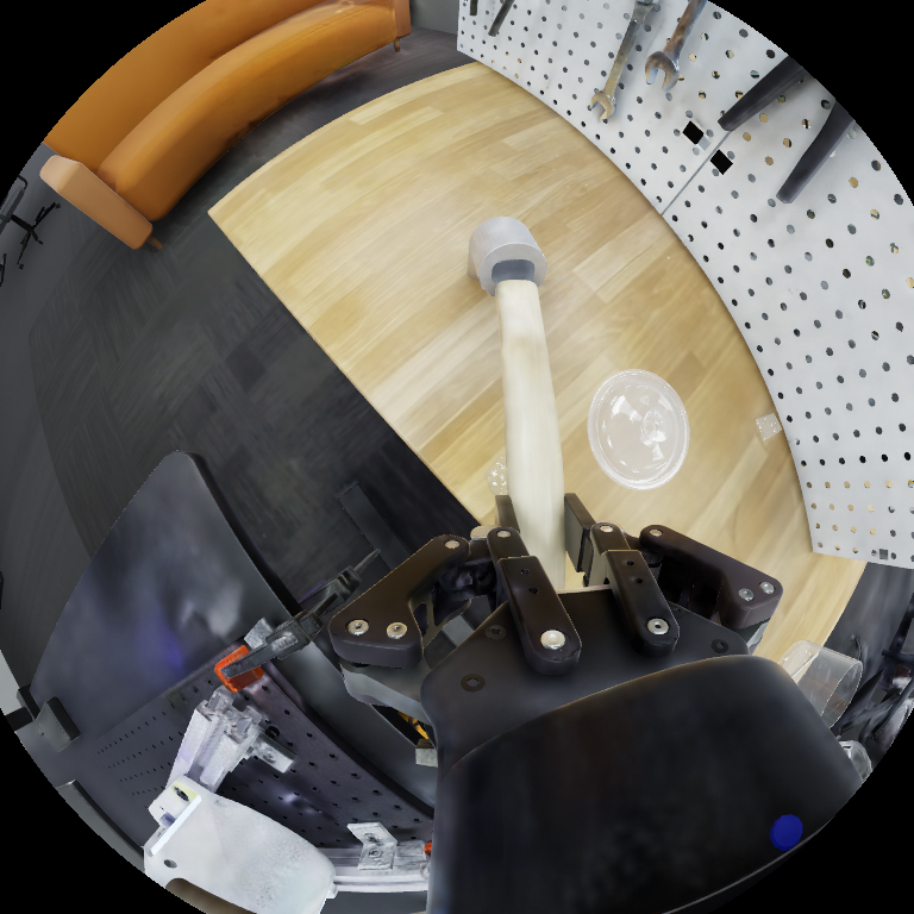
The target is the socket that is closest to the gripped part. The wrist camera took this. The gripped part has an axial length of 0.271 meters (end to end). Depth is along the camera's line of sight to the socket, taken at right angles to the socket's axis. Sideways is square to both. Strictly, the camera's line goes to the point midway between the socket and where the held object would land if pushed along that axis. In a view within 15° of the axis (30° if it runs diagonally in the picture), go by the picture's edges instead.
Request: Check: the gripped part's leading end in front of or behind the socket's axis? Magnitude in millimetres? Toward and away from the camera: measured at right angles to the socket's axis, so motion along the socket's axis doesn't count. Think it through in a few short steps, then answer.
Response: Leading end at [515, 289], socket at [513, 272]
Gap along the axis ≈ 2.4 mm
Pushed straight in, it lands at [515, 287]
Its miss has a component of 14.1 px away from the viewer
Scale that way ≈ 1.2 px/mm
Offset = 14.1 / 1.2 = 11.8 mm
=> behind, 11.8 mm
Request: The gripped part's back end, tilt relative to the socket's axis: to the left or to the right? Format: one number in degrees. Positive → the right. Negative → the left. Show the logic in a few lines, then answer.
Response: Leading end at [515, 289]
50 mm back along its center line: [523, 349]
If it were straight, that would be at [536, 341]
The difference has a component of 14.8 px to the left
At about 1.74 px/mm, that's 14.8 / 1.74 = 8.5 mm
Its back end leans asin(8.5 / 50) = 10° that way, so its leading end points to the right
=> -10
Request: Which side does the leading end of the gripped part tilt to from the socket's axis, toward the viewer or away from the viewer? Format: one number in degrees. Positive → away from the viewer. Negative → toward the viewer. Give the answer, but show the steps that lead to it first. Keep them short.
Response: If it were straight, the gripped part would be seen about 39° from end-on
It's seen about 44° from end-on
Its back end leans 44 - 39 = 5° away from the viewer, so its leading end points toward the viewer
=> -5
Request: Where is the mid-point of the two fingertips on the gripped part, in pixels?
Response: [534, 512]
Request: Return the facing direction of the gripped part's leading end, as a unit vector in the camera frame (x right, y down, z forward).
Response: [0.00, -0.94, 0.33]
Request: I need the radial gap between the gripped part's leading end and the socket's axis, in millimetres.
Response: 12.0 mm
